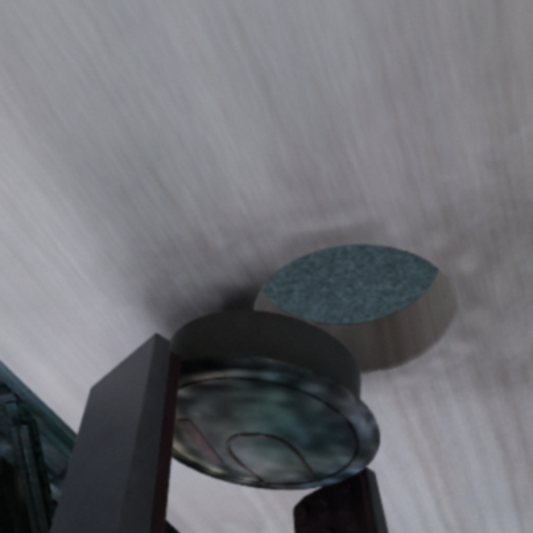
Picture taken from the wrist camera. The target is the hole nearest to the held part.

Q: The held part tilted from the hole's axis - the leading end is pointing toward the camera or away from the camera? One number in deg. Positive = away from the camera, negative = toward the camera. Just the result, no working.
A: -1

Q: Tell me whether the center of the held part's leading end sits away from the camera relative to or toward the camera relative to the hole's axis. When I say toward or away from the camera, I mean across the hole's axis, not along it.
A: away

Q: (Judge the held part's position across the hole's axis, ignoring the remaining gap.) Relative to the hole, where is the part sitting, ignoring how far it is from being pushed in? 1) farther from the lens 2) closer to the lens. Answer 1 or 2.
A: 1

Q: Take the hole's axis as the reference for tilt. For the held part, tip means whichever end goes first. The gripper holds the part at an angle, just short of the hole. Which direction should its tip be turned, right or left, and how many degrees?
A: Left, 8 degrees

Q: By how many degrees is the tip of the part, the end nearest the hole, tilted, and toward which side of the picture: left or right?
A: 8° to the right
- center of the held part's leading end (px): (261, 371)
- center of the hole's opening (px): (353, 316)
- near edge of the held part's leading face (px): (252, 309)
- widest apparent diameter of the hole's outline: 203 px
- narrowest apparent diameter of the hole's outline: 128 px
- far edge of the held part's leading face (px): (269, 422)
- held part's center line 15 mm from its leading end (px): (252, 436)
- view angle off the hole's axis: 52°
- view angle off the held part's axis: 57°
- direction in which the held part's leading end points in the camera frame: [0.14, -0.65, 0.75]
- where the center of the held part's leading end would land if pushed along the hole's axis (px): (261, 332)
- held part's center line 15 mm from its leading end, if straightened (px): (262, 436)
